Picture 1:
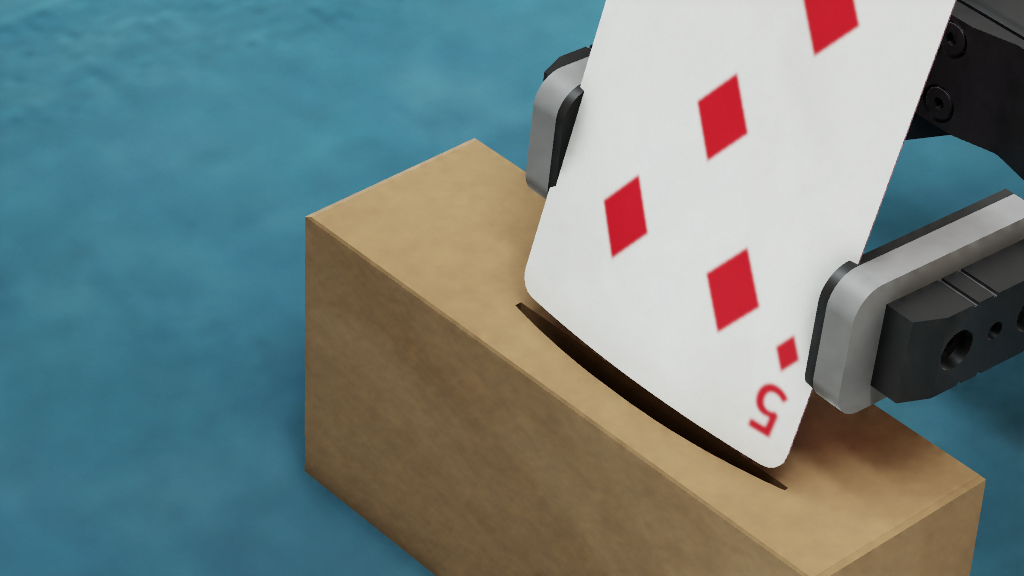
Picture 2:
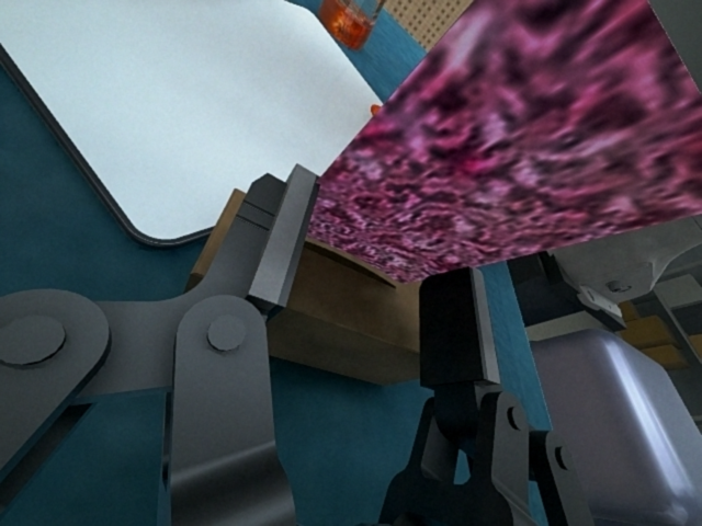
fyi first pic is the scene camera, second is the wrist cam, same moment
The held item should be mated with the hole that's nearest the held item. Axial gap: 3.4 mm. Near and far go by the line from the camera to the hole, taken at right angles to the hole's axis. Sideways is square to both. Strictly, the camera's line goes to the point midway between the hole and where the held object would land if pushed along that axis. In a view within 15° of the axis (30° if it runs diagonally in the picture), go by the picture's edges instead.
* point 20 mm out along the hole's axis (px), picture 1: (649, 288)
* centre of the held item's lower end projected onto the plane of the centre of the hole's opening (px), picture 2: (341, 259)
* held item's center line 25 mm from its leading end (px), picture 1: (690, 230)
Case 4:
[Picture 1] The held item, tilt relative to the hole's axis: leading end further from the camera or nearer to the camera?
nearer
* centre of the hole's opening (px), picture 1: (640, 397)
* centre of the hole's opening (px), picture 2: (341, 259)
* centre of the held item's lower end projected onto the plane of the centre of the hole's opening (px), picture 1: (638, 397)
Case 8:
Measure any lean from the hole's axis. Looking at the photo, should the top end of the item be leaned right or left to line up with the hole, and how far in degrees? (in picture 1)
Left, 12.4°
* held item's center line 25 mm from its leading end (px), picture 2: (385, 236)
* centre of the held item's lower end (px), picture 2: (346, 255)
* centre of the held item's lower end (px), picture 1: (639, 379)
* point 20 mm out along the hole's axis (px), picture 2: (372, 232)
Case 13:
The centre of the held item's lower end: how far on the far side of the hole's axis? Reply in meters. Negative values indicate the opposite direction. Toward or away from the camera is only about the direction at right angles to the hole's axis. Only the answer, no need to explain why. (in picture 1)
0.000
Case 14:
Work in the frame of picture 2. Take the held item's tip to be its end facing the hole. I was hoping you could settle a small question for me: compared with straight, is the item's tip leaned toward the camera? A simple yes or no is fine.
No
